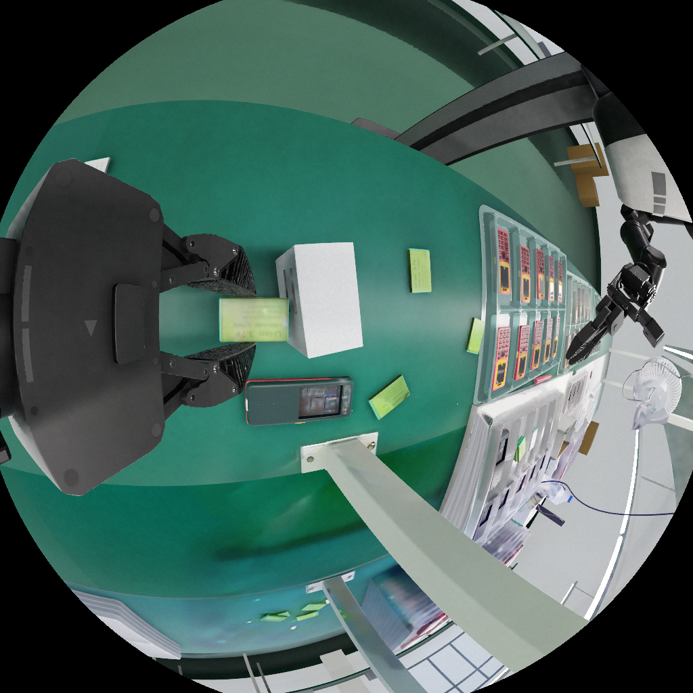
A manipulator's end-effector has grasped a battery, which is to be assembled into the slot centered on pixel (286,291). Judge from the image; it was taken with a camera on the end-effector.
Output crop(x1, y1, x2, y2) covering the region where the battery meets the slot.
crop(160, 260, 320, 420)
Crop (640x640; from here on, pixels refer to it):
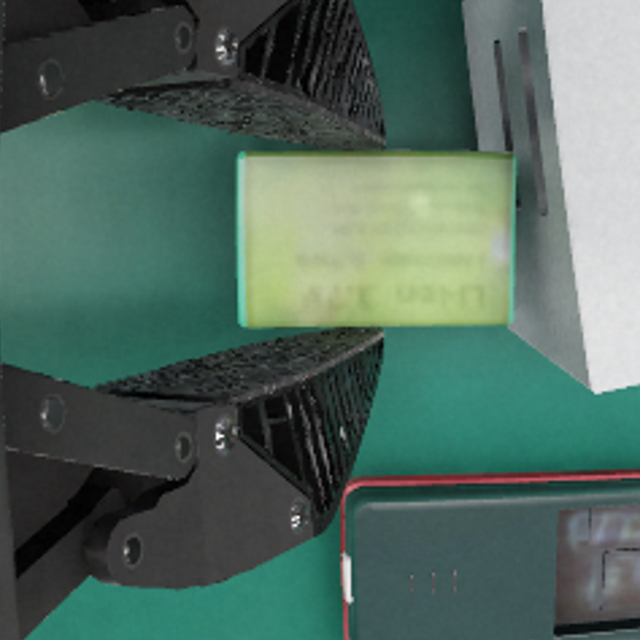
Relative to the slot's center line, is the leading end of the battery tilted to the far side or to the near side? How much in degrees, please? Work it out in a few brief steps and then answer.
If it were straight, the battery would be seen about 78° from end-on
It's seen about 84° from end-on
Its rear end leans 84 - 78 = 6° to the far side, so its leading end points to the near side
Final answer: 6° to the near side
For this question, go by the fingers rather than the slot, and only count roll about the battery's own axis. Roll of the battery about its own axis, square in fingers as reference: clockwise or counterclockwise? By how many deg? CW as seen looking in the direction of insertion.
5° clockwise
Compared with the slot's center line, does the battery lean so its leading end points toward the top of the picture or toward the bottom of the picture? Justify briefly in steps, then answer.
Leading end at [514, 238]
50 mm back along its center line: [267, 239]
If it were straight, that would be at [269, 284]
The difference has a component of 43.5 px toward the top of the picture
At about 5.13 px/mm, that's 43.5 / 5.13 = 8.5 mm
Its rear end leans asin(8.5 / 50) = 10° that way, so its leading end points toward the bottom of the picture
Final answer: Down
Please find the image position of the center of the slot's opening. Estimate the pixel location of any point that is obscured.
[506, 125]
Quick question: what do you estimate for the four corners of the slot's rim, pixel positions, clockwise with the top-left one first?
[492, 41], [500, 38], [521, 211], [513, 209]
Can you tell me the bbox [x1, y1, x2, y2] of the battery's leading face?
[511, 151, 518, 326]
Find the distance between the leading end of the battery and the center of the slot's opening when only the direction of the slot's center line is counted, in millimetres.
4.6
